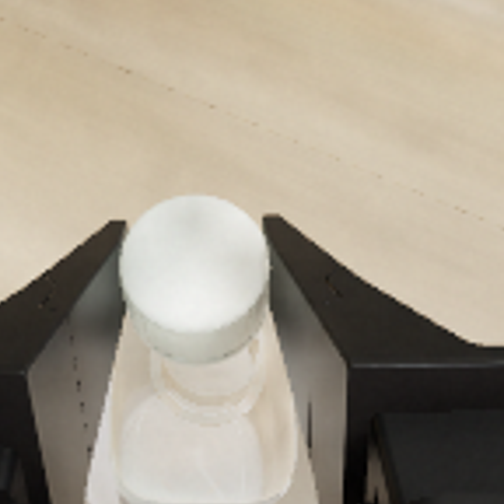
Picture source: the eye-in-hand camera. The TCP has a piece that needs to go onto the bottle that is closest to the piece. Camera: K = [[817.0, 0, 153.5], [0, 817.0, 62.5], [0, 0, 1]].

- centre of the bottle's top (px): (211, 341)
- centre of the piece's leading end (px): (197, 296)
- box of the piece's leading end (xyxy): [127, 232, 268, 367]
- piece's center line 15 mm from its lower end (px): (194, 266)
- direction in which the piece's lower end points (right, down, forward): [0.08, 0.64, 0.76]
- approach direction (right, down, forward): [0.00, 0.57, 0.83]

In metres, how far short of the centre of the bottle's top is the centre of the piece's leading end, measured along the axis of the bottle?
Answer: Hard to tell from this far: probably 0.0070 to 0.0280 m. A closer look would settle it.
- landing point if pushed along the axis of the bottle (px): (195, 313)
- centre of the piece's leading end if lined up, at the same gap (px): (214, 325)

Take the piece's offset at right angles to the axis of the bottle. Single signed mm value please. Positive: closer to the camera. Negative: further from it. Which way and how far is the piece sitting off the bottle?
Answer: -5.9

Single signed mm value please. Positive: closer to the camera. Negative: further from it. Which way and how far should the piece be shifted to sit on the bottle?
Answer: 5.9

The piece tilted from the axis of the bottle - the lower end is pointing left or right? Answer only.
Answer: right

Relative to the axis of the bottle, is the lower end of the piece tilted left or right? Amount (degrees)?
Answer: right, 6°

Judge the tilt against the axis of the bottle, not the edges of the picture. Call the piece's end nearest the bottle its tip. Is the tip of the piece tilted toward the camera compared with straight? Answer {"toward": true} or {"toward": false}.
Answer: {"toward": true}

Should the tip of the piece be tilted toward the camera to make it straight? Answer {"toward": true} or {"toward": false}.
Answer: {"toward": false}

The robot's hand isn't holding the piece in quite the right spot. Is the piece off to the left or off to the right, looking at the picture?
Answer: It's off to the left.
